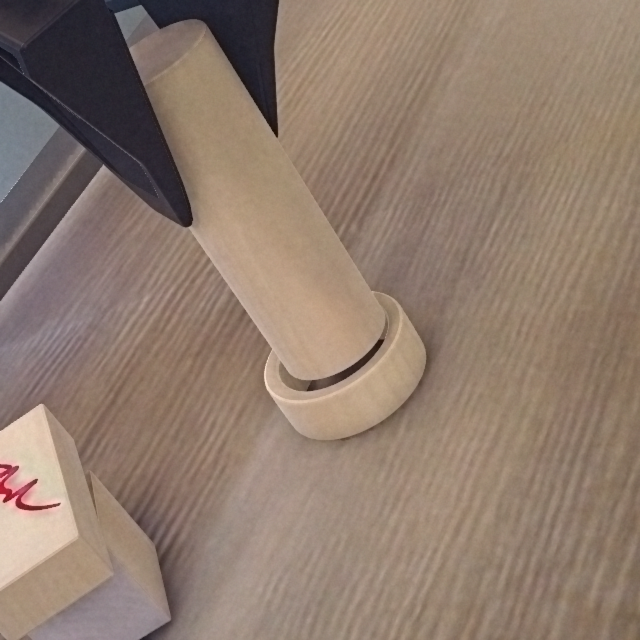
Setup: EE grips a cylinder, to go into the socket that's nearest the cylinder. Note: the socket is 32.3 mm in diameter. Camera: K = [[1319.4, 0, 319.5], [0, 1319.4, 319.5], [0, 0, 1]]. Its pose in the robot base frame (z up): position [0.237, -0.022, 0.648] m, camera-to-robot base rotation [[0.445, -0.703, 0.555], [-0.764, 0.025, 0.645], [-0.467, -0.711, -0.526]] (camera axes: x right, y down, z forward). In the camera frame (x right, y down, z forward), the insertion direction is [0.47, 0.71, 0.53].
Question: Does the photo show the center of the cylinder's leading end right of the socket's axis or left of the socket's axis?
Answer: Right

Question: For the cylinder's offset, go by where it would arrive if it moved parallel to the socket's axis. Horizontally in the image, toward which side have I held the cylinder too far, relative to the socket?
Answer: The right.

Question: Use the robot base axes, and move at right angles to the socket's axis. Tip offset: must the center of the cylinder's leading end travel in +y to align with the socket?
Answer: Yes

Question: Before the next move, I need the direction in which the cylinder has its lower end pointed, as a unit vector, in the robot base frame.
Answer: [-0.01, -0.01, -1.00]

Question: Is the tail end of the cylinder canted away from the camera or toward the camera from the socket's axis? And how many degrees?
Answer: Away, 1°

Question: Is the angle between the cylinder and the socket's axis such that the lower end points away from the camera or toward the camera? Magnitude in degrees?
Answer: Toward, 1°

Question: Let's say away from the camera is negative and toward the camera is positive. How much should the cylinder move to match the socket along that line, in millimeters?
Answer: -2 mm

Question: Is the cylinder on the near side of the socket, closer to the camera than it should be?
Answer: Yes
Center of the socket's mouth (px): (331, 344)
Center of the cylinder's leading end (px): (334, 339)
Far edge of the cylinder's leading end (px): (319, 315)
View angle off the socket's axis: 57°
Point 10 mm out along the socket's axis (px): (313, 317)
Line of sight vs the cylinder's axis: 58°
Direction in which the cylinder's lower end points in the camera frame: [0.47, 0.72, 0.51]
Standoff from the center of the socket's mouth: 2 mm
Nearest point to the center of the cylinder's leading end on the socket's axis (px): (327, 339)
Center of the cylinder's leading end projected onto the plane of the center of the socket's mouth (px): (338, 344)
